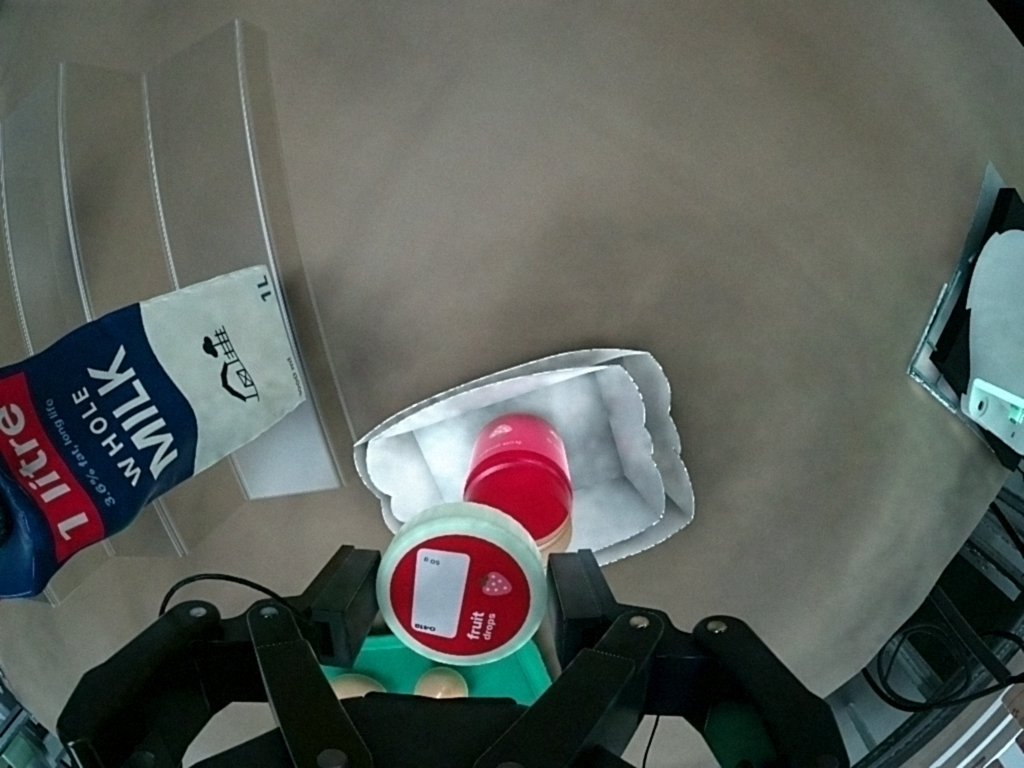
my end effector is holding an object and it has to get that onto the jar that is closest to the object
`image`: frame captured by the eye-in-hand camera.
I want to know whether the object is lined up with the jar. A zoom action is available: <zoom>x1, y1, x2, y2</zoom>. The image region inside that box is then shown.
<zoom>290, 360, 600, 670</zoom>
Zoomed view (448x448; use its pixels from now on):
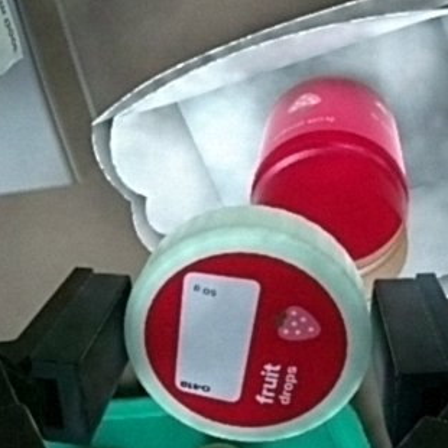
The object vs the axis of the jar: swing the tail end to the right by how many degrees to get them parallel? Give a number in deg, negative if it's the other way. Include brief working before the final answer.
Leading end at [251, 312]
10 mm back along its center line: [248, 330]
If it were straight, that would be at [247, 339]
The difference has a component of 0.9 px to the right
At about 4.4 px/mm, that's 0.9 / 4.4 = 0.2 mm
Its tail end leans asin(0.2 / 10) = 1° that way, so its leading end points to the left
Answer: -1
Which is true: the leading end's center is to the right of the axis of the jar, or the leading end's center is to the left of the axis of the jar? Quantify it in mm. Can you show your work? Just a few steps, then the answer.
Leading end at [251, 312], jar at [328, 249]
Gap along the axis ≈ 40.6 mm
Pushed straight on, it lands at [265, 223]
Its miss has a component of 64.6 px to the left
Scale that way ≈ 3.42 px/mm
Offset = 64.6 / 3.42 = 18.9 mm
Answer: left, 18.9 mm
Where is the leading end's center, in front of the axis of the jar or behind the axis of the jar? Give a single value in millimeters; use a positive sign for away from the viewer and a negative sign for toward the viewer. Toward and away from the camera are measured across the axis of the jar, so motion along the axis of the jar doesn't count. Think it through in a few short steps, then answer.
Leading end at [251, 312], jar at [328, 249]
Gap along the axis ≈ 40.6 mm
Pushed straight on, it lands at [265, 223]
Its miss has a component of 20.5 px toward the viewer
Scale that way ≈ 2.81 px/mm
Offset = 20.5 / 2.81 = 7.3 mm
Answer: -7.3
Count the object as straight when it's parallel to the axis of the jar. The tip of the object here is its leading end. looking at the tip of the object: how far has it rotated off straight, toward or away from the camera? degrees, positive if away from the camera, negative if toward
+15°
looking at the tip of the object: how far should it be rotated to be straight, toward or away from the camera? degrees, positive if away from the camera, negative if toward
-15°
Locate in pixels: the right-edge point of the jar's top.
[408, 254]
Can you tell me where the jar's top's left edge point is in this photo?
[247, 242]
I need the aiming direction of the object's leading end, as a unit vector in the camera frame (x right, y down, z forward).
[-0.03, -0.04, 1.00]
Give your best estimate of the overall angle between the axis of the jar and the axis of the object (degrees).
15 deg
